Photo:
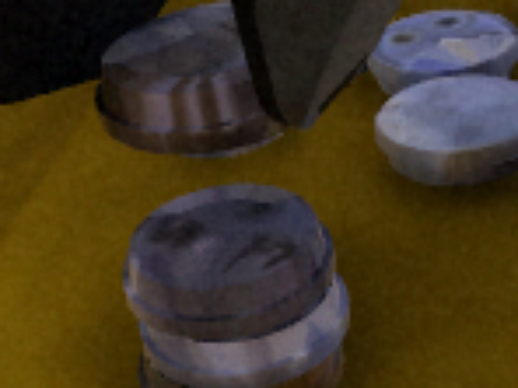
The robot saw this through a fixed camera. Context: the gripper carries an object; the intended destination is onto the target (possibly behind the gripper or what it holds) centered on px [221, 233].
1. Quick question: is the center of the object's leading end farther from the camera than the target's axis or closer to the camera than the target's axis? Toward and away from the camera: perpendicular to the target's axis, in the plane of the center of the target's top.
closer
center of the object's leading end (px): [217, 98]
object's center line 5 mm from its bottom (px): [209, 57]
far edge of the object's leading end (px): [207, 52]
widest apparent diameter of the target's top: 194 px
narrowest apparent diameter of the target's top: 101 px
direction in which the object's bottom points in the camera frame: [0.18, 0.84, 0.51]
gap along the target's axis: 20.0 mm
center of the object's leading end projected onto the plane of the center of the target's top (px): [245, 251]
